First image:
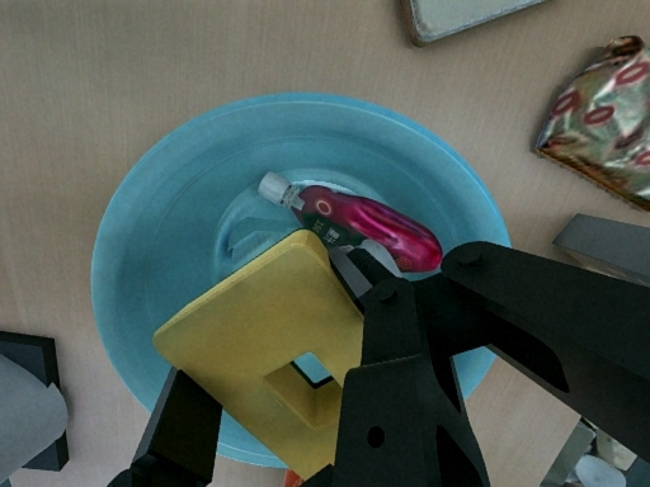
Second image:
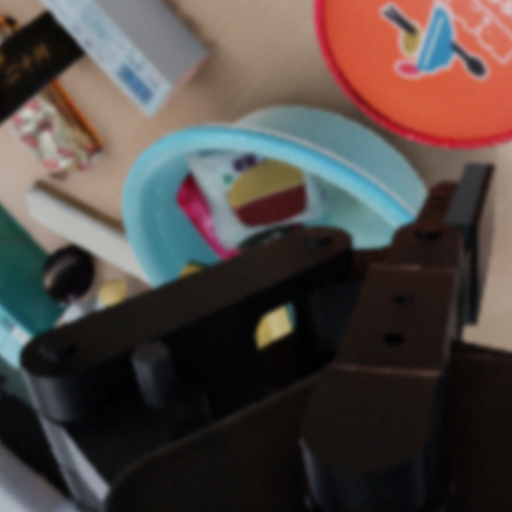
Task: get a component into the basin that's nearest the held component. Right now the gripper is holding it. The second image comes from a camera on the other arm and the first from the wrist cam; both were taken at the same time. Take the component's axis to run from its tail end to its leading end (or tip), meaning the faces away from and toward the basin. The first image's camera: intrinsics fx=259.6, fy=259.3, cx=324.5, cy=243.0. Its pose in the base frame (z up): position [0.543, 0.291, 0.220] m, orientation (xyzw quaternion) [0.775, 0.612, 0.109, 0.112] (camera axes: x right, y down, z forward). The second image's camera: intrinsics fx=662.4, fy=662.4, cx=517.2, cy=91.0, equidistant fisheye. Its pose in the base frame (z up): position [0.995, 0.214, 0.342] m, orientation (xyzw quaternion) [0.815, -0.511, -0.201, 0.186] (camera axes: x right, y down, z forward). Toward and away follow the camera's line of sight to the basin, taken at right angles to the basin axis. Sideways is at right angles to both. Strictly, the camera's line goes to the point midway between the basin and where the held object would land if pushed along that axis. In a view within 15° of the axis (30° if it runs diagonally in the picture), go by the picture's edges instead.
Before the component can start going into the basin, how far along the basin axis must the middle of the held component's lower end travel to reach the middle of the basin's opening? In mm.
38 mm

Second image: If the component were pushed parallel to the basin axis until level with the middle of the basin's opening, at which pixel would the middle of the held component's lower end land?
(273, 282)

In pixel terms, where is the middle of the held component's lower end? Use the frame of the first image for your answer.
(311, 346)

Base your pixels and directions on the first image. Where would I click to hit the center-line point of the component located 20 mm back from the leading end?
(311, 382)

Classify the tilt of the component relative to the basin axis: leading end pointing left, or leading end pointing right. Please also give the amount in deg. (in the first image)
Left, 0.1°

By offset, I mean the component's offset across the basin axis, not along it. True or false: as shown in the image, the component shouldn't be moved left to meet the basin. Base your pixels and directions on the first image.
False

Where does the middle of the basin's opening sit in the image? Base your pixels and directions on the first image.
(308, 319)

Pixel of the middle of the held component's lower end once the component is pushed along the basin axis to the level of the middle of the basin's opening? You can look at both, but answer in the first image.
(313, 303)

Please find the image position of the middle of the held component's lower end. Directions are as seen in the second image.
(250, 324)

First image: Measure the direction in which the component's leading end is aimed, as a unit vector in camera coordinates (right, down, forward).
[-0.03, -0.32, 0.95]

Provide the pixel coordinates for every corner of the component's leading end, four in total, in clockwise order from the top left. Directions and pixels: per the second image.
(185, 258), (282, 280), (311, 380), (224, 358)

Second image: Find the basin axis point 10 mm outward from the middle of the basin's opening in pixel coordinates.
(276, 288)

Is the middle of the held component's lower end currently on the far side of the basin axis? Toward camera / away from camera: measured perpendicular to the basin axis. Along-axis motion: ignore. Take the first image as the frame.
No

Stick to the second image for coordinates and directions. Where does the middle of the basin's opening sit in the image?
(282, 277)
